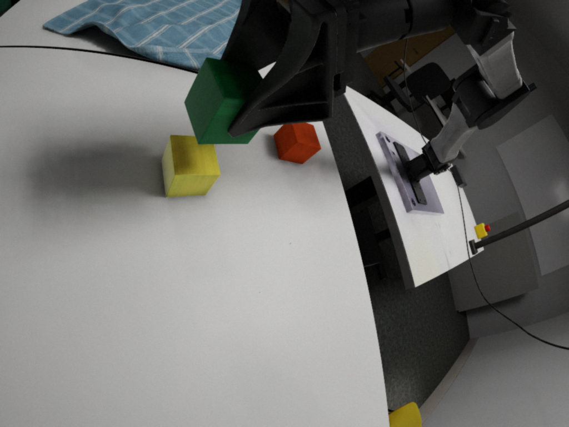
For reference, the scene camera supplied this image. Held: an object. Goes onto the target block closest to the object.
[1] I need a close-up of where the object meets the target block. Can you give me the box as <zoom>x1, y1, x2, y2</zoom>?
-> <zoom>120, 50, 280, 210</zoom>
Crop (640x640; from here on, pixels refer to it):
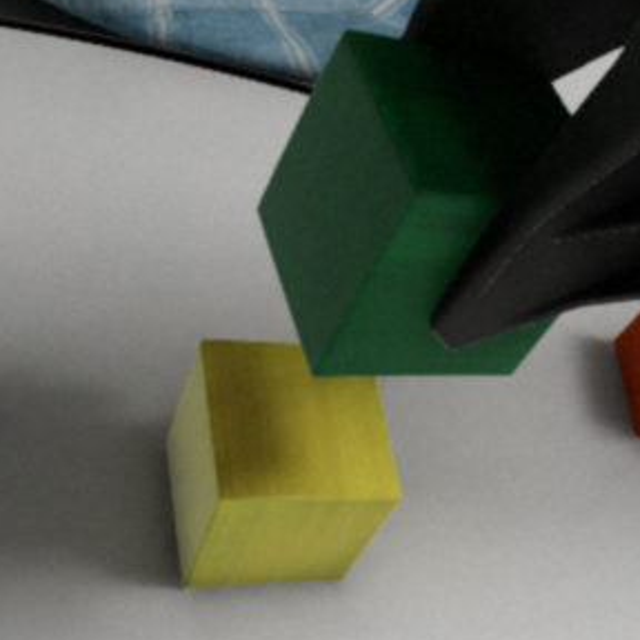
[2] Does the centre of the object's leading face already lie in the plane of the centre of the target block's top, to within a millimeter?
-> no
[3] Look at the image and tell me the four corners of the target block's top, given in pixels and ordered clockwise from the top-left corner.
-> (200, 336), (371, 346), (404, 498), (219, 500)
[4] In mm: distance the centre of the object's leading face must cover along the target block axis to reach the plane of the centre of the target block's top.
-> 54.0 mm
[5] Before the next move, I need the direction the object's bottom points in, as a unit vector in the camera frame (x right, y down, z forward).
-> [-0.58, 0.43, 0.69]
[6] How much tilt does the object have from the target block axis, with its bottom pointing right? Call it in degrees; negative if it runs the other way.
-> 0
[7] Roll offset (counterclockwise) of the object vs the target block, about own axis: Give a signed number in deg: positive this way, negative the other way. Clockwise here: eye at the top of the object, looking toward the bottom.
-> +7
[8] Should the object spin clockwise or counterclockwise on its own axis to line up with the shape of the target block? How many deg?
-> 7° clockwise
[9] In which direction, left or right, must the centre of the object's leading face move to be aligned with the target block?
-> left
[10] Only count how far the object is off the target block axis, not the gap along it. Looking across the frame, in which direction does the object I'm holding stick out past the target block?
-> To the right.
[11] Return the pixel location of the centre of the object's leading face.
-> (382, 291)
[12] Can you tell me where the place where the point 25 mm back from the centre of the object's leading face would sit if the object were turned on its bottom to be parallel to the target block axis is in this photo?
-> (429, 214)
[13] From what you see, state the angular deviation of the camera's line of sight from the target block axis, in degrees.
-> 39
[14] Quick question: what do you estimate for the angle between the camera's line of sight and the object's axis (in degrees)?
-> 51
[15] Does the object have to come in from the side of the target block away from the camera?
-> No
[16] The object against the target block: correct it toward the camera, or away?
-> away
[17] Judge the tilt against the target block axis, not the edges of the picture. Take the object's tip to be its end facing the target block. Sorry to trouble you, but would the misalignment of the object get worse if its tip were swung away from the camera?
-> No
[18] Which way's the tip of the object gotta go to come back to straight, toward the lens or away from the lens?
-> Away
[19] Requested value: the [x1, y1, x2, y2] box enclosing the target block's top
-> [200, 336, 404, 500]
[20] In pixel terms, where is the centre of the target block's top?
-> (300, 416)
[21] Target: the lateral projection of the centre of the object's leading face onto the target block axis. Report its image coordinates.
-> (375, 281)
